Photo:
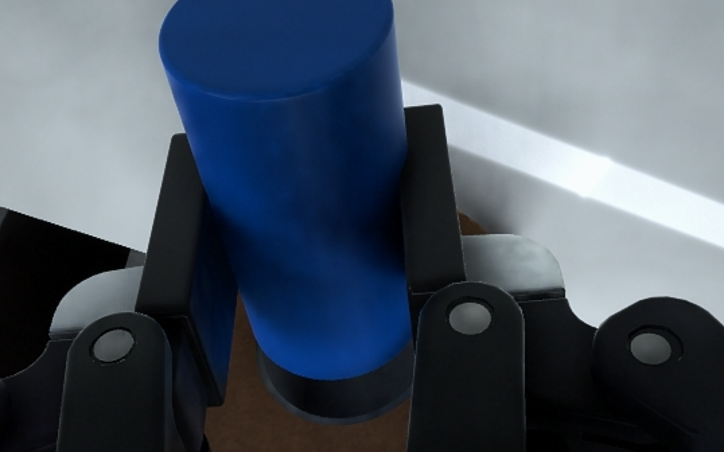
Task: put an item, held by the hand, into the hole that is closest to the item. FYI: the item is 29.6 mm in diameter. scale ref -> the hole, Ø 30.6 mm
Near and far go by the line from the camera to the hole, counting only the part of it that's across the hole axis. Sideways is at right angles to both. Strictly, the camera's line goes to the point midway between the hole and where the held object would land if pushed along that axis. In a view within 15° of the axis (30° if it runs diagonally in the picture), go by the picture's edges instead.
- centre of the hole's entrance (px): (346, 334)
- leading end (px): (336, 307)
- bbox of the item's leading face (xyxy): [251, 241, 422, 381]
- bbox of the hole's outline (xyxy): [262, 259, 433, 418]
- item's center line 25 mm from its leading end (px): (315, 209)
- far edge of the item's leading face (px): (305, 249)
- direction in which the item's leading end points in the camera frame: [0.13, 0.66, 0.74]
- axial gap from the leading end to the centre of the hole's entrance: 5.4 mm
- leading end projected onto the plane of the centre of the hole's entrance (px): (344, 322)

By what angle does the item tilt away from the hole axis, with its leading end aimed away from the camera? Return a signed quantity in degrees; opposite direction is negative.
-4.7

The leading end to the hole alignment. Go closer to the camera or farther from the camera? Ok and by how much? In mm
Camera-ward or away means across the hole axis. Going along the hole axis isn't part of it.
2.4 mm closer

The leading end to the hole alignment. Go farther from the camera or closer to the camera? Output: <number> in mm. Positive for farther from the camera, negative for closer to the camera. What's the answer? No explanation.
-2.4

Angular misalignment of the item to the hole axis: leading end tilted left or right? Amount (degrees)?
9.1° left

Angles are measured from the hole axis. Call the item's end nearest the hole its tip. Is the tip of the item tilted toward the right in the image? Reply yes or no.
no
